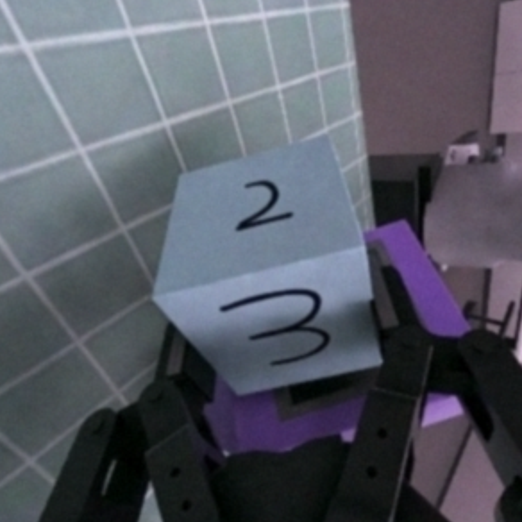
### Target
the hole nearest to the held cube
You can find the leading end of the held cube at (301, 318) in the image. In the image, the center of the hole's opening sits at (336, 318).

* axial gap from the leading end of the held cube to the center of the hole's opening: 6.4 mm
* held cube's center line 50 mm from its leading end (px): (269, 242)
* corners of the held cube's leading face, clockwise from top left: (239, 282), (352, 255), (382, 365), (237, 396)
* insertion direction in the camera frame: [0.18, 0.53, 0.83]
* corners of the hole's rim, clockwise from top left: (260, 285), (375, 247), (431, 361), (287, 407)

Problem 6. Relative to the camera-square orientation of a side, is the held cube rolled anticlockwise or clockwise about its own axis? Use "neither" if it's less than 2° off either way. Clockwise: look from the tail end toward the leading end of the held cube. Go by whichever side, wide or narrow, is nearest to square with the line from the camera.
clockwise

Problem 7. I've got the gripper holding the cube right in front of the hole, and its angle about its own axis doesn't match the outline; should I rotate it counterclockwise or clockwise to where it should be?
Rotate it 7° counterclockwise.

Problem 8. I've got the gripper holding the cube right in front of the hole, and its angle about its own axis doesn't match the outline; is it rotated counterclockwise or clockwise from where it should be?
It's rotated 7° clockwise from where it should be.
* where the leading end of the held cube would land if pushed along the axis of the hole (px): (303, 324)

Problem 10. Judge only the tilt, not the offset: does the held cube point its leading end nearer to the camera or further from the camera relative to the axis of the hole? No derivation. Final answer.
nearer

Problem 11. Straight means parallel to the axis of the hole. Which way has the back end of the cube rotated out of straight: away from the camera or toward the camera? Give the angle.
Away from the camera, 6°
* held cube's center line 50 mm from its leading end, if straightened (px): (272, 251)
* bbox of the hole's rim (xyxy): [260, 247, 431, 407]
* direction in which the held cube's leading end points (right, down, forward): [0.21, 0.60, 0.77]

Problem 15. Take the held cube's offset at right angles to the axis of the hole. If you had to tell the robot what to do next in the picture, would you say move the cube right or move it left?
I'd say move it right.

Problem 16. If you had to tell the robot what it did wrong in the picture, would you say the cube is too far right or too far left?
I'd say it's too far left.
